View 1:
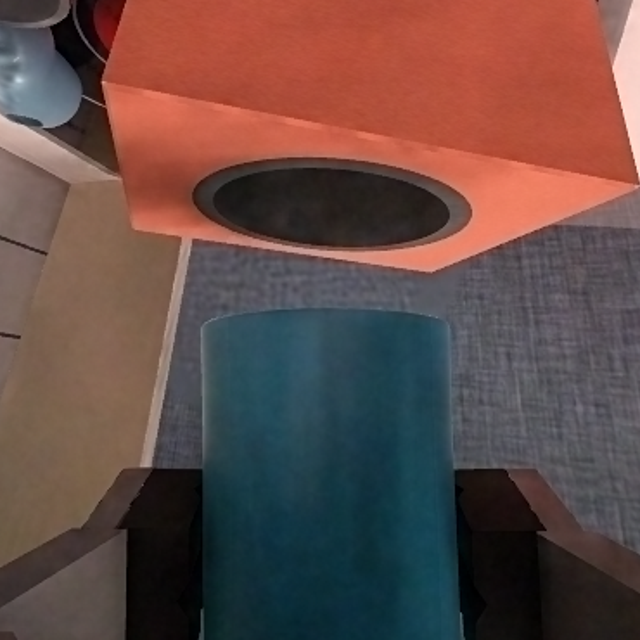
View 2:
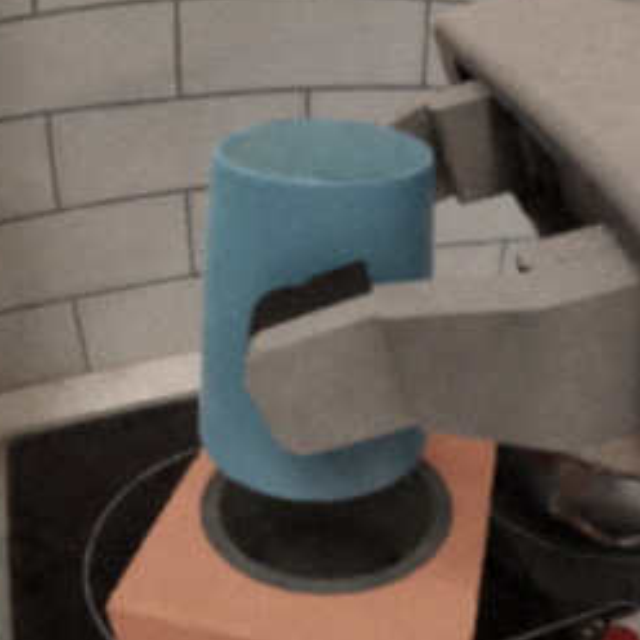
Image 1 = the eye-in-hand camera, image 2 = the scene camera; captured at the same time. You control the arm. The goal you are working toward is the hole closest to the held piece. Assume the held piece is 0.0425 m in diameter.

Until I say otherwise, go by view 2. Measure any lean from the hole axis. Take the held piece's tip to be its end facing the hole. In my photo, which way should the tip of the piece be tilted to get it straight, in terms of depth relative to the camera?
Toward the camera

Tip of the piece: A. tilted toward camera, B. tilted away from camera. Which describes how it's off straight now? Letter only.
B

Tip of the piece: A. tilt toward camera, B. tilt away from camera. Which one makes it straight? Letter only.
A

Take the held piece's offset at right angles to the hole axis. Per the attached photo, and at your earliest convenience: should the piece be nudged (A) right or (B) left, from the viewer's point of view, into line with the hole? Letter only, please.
A

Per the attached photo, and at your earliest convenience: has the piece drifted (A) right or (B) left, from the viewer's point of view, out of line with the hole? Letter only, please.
B

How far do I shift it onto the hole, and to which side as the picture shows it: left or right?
2.5 mm to the right
